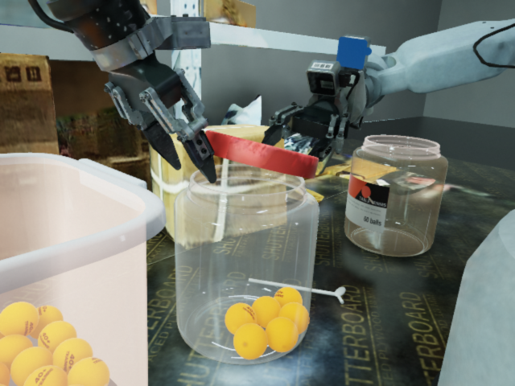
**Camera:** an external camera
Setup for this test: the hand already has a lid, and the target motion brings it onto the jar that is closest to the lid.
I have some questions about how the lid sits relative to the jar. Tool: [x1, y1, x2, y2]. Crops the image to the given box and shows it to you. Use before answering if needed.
[170, 70, 420, 320]
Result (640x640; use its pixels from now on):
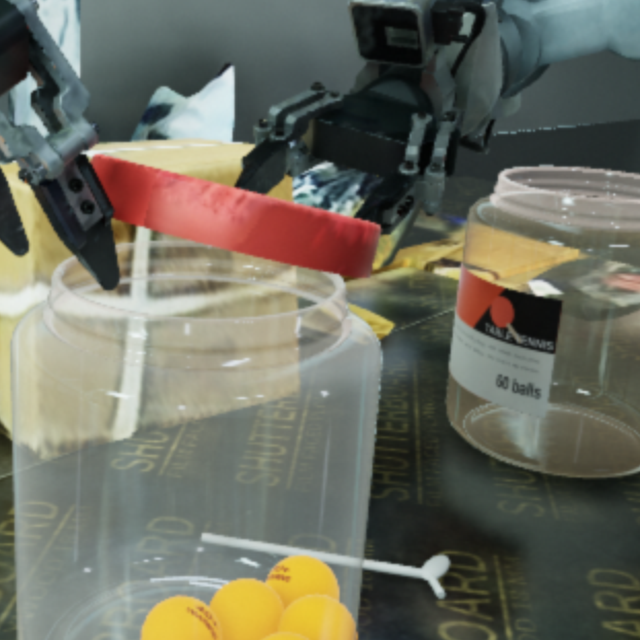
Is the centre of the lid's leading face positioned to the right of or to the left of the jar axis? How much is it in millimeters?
right, 10.9 mm
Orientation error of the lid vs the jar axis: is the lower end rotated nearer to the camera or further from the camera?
nearer
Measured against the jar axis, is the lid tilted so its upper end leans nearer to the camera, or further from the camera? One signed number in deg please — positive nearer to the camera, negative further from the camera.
-11
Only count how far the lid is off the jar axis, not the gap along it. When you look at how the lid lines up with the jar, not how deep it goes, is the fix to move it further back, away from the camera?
Yes
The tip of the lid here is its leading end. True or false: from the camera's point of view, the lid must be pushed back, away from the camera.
True
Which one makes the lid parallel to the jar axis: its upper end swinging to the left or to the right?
left
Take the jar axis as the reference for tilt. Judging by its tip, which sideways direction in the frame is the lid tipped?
Left
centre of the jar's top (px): (199, 275)
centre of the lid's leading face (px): (225, 240)
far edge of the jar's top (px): (202, 240)
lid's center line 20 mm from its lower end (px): (236, 195)
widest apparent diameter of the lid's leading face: 300 px
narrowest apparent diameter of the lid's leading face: 16 px
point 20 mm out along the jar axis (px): (201, 233)
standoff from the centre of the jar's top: 25.5 mm
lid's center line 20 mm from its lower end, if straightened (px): (227, 194)
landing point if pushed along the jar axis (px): (222, 296)
